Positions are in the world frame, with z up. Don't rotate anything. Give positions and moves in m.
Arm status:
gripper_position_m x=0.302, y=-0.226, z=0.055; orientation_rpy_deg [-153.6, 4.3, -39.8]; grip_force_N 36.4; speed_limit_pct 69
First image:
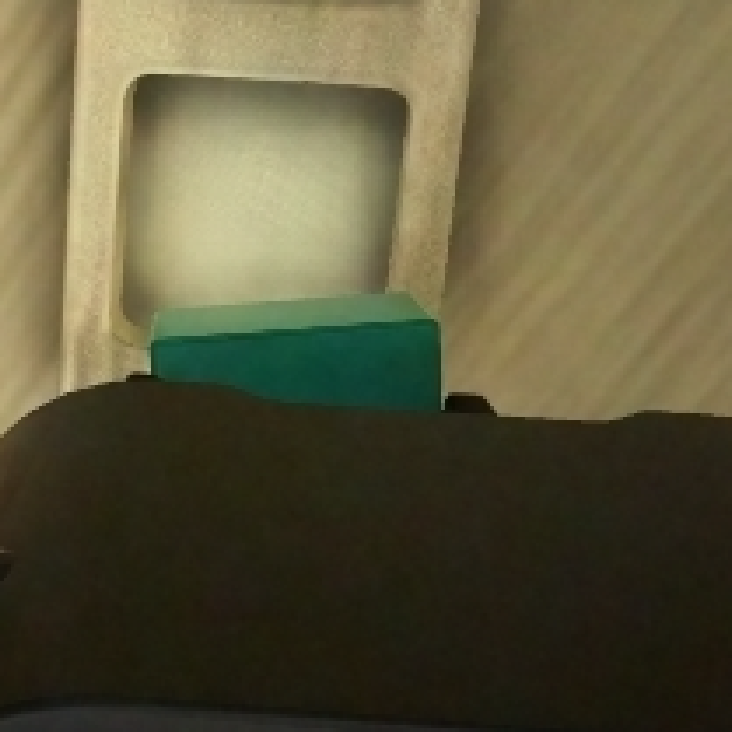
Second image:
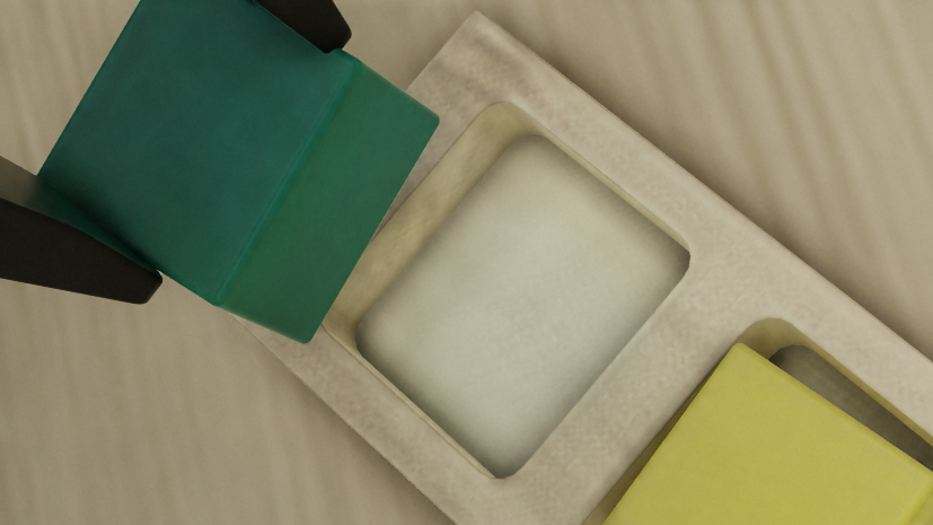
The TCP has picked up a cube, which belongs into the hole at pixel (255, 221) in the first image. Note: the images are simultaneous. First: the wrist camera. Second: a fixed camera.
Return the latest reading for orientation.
[-153.6, 4.3, -39.8]
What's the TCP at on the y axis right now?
-0.226 m
